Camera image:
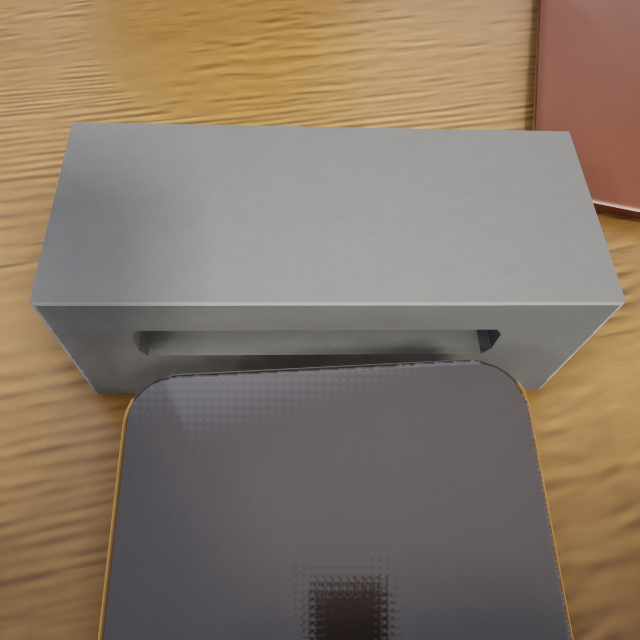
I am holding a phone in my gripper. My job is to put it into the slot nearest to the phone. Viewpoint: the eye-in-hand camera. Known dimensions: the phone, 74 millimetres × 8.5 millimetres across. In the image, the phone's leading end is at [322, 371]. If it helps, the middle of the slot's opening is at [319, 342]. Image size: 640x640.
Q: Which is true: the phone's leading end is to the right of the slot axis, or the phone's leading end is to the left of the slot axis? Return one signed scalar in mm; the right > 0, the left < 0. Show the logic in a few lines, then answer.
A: Leading end at [322, 371], slot at [319, 342]
Gap along the axis ≈ 10.5 mm
Pushed straight in, it lands at [320, 323]
Its miss has a component of 2.0 px to the right
Scale that way ≈ 4.83 px/mm
Offset = 2.0 / 4.83 = 0.4 mm
Answer: 0.4
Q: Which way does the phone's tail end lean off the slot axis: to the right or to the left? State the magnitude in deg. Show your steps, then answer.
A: Leading end at [322, 371]
30 mm back along its center line: [327, 537]
If it were straight, that would be at [328, 535]
The difference has a component of 0.9 px to the left
At about 5.92 px/mm, that's 0.9 / 5.92 = 0.2 mm
Its tail end leans asin(0.2 / 30) = 0° that way
Answer: 0°
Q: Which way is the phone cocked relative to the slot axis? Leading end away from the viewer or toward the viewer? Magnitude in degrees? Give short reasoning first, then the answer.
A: Leading end at [322, 371]
30 mm back along its center line: [327, 537]
If it were straight, that would be at [328, 535]
The difference has a component of 2.0 px away from the viewer
At about 0.98 px/mm, that's 2.0 / 0.98 = 2.0 mm
Its tail end leans asin(2.0 / 30) = 4° that way, so its leading end points toward the viewer
Answer: 4° toward
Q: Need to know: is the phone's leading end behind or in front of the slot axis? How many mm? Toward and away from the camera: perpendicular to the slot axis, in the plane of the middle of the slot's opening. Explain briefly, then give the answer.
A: Leading end at [322, 371], slot at [319, 342]
Gap along the axis ≈ 10.5 mm
Pushed straight in, it lands at [320, 323]
Its miss has a component of 19.0 px toward the viewer
Scale that way ≈ 2.25 px/mm
Offset = 19.0 / 2.25 = 8.4 mm
Answer: 8.4 mm in front
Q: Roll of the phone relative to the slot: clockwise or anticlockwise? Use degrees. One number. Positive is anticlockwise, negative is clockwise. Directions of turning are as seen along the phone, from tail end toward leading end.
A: 7
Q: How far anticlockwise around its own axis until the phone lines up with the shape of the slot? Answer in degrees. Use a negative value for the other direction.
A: -7
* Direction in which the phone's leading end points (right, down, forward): [-0.03, -0.90, 0.42]
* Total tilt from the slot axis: 4°
